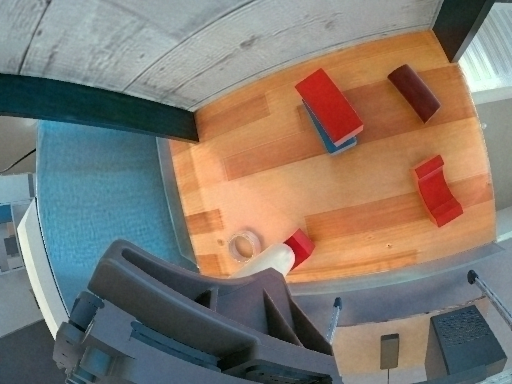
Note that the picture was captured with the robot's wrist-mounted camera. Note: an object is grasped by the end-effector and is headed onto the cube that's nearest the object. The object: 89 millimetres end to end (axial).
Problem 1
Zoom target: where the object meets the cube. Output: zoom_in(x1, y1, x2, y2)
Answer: zoom_in(240, 200, 340, 300)
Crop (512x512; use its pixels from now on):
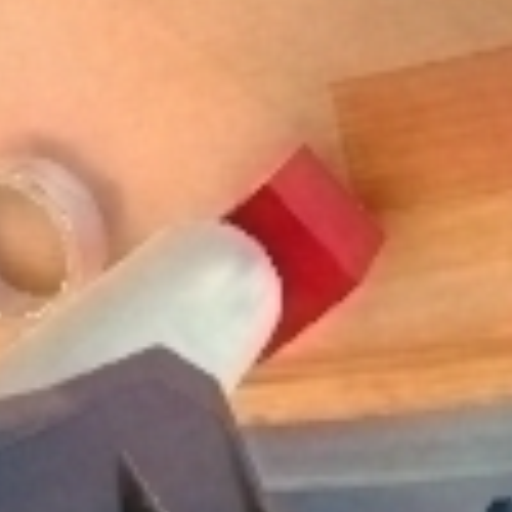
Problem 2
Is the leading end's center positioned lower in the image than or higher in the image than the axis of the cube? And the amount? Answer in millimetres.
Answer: 3.0 mm higher
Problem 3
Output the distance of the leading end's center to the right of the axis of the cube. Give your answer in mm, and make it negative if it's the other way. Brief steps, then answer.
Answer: Leading end at [205, 293], cube at [262, 277]
Gap along the axis ≈ 19.2 mm
Pushed straight on, it lands at [237, 259]
Its miss has a component of 25.9 px to the left
Scale that way ≈ 4.85 px/mm
Offset = 25.9 / 4.85 = 5.3 mm
=> -5.3
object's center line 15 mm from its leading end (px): [181, 318]
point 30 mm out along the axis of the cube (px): [213, 334]
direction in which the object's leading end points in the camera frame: [0.37, -0.03, 0.93]
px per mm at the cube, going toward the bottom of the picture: 4.7
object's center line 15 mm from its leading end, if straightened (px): [176, 323]
